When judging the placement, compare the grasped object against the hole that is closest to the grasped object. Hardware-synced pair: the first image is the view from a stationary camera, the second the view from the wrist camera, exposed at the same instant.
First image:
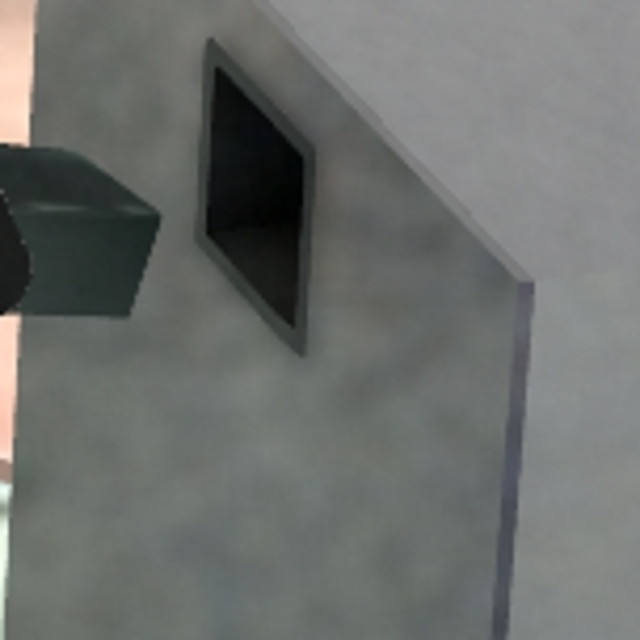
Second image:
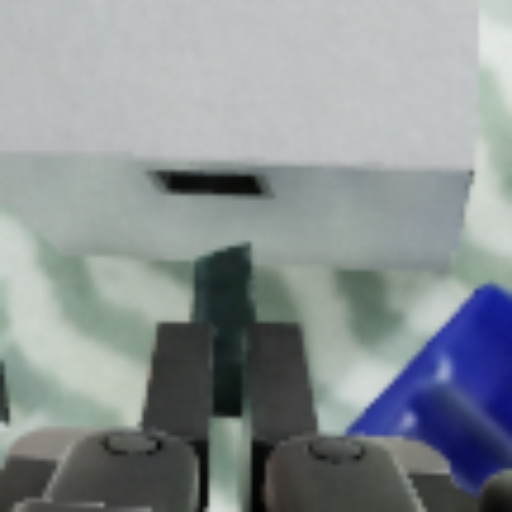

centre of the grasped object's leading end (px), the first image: (132, 246)
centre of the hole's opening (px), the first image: (254, 197)
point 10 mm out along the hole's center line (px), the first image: (77, 220)
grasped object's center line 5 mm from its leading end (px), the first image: (47, 238)
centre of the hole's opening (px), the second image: (210, 184)
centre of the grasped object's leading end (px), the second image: (234, 251)
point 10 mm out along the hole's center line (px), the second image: (204, 262)
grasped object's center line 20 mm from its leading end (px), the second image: (222, 405)
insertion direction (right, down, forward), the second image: [0.06, -0.97, 0.23]
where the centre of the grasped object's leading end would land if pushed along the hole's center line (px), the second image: (239, 185)
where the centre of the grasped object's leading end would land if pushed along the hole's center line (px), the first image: (281, 226)
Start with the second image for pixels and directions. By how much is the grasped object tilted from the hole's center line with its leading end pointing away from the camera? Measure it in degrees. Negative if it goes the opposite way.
14
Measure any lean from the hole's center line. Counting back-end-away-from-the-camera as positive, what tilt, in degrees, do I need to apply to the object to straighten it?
14 degrees
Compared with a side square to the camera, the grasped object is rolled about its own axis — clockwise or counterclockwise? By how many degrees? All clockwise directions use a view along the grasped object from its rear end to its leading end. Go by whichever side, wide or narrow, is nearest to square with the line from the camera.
Unclear from this view: somewhere between 12 deg clockwise and 21 deg counterclockwise. A closer look or another angle would help.
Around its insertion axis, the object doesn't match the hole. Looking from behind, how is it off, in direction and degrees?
Clockwise by 4°
